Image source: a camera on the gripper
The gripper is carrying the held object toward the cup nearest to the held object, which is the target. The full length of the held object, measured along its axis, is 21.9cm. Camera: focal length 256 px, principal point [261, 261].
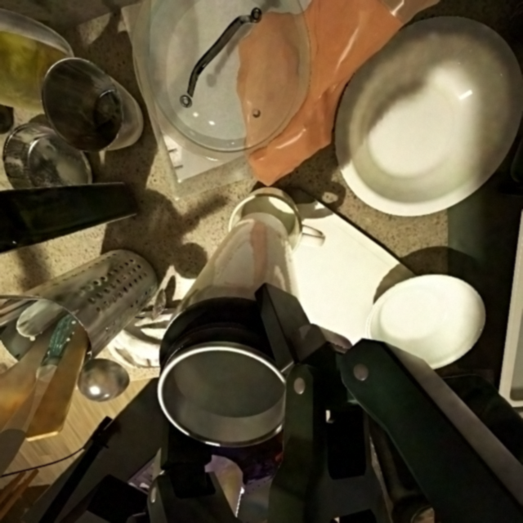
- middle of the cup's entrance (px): [265, 231]
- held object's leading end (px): [259, 241]
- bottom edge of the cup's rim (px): [264, 263]
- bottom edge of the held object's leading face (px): [259, 268]
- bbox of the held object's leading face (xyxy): [230, 212, 288, 268]
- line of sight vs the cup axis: 13°
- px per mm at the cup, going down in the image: 0.8
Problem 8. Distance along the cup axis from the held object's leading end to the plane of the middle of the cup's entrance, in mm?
Hard to tell from nearly end-on: about 4 to 37 mm. A look from the side would help.
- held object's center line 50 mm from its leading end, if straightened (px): [255, 254]
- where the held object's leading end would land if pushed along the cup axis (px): [260, 236]
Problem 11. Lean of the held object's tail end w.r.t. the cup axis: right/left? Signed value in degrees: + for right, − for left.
1
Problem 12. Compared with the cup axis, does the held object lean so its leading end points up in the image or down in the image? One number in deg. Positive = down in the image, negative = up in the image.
-1
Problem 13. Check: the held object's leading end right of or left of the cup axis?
left
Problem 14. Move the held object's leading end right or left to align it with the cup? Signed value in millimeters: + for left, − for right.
-5.6
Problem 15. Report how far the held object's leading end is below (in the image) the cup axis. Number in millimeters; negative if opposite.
7.4
